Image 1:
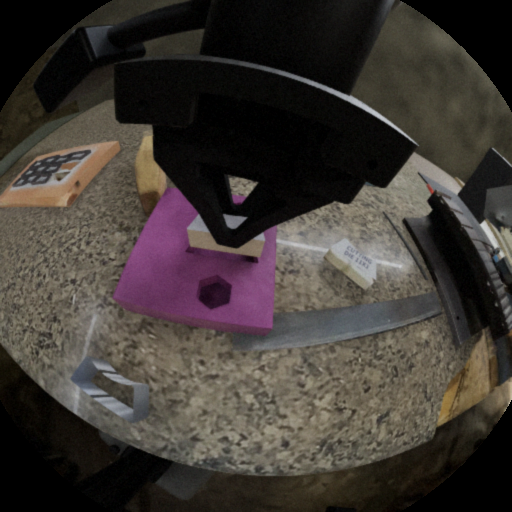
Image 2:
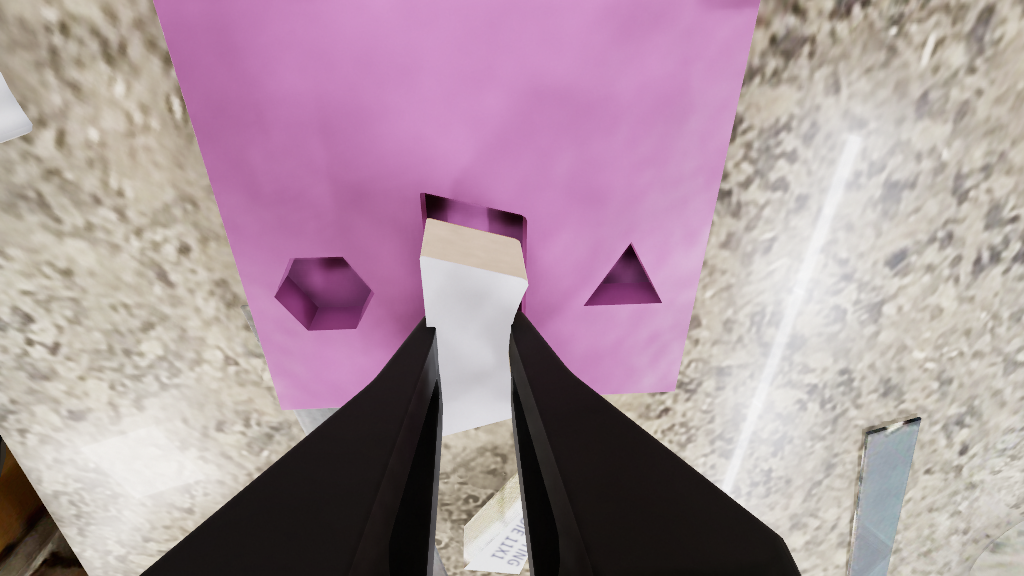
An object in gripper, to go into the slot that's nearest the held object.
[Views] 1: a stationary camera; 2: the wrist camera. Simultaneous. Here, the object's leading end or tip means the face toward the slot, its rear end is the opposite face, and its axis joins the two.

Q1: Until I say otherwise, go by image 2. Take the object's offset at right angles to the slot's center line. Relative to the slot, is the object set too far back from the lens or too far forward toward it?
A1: Too far back from the lens, 2.1 mm.

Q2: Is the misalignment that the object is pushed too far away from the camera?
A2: Yes

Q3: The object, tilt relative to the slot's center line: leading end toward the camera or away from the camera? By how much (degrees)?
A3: 0 degrees

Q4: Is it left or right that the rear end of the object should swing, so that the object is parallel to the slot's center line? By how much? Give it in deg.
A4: 0 degrees

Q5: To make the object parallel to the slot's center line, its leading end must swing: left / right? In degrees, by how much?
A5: 0 degrees
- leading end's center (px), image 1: (227, 240)
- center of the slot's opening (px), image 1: (224, 243)
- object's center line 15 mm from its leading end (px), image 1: (228, 225)
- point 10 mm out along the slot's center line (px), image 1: (224, 234)
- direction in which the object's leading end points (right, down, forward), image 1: [-0.15, 0.56, 0.82]
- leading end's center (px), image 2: (477, 308)
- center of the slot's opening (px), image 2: (477, 289)
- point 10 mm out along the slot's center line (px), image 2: (478, 312)
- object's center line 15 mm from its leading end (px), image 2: (478, 346)
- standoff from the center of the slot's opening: 0.52 cm
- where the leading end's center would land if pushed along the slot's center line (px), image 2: (477, 297)
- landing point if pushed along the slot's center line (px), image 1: (227, 244)
